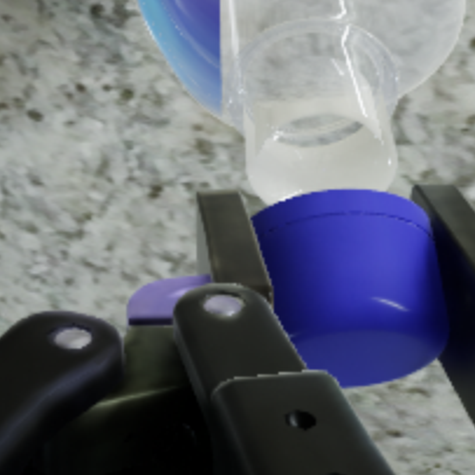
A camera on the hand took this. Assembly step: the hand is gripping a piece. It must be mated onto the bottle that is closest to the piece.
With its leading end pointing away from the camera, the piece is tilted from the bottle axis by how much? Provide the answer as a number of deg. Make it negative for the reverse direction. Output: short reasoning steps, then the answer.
If it were straight, the piece would be seen about 45° from end-on
It's seen about 63° from end-on
Its tail end leans 63 - 45 = 18° away from the camera, so its leading end points towards the camera
Answer: -18
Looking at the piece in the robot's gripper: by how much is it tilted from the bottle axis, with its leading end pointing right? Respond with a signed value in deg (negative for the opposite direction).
-1
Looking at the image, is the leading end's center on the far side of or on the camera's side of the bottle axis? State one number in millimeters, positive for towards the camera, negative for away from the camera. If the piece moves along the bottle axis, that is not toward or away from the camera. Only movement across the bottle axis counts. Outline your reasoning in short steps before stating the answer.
Leading end at (331, 235), bottle at (321, 165)
Gap along the axis ≈ 16.4 mm
Pushed straight on, it lands at (321, 166)
Its miss has a component of 1.2 px away from the camera
Scale that way ≈ 4.49 px/mm
Offset = 1.2 / 4.49 = 0.3 mm
Answer: -0.3
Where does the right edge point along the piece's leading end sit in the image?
(429, 224)
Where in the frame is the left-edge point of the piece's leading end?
(236, 246)
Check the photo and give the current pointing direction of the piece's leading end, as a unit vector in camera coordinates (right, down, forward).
[-0.01, -0.79, 0.62]
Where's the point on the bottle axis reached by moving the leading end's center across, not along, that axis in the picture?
(331, 234)
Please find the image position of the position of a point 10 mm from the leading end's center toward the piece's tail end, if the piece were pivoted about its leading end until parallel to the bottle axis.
(338, 284)
